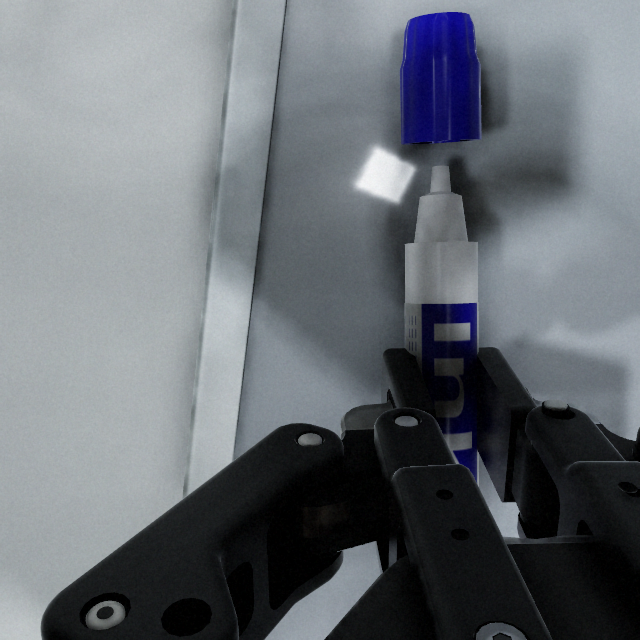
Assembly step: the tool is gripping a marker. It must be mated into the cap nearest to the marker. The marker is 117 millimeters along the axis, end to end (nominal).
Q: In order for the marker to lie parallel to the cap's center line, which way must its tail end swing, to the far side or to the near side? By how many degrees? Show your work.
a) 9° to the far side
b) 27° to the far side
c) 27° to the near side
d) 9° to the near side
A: If it were straight, the marker would be seen about 90° from end-on
It's seen about 81° from end-on
Its tail end leans 90 - 81 = 9° to the near side, so its leading end points to the far side
Answer: a
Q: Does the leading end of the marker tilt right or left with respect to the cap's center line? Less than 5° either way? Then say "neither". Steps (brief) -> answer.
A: Leading end at (440, 166)
50 mm back along its center line: (440, 372)
If it were straight, that would be at (443, 365)
The difference has a component of 2.5 px left
At about 4.03 px/mm, that's 2.5 / 4.03 = 0.6 mm
Its tail end leans asin(0.6 / 50) = 1° that way, so its leading end points right
Answer: neither
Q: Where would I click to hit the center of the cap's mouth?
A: (441, 141)
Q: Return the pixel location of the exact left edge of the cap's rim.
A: (408, 143)
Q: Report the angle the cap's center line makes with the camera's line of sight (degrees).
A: 88
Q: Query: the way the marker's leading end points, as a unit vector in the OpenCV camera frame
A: [-0.01, -1.00, -0.06]
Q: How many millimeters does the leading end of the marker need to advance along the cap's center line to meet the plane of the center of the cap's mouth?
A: 5.7 mm
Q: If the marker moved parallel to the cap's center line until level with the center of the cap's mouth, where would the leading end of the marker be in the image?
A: (440, 142)
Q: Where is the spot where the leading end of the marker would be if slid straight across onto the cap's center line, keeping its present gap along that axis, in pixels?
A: (441, 167)
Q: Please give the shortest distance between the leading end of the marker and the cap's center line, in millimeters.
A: 5.0
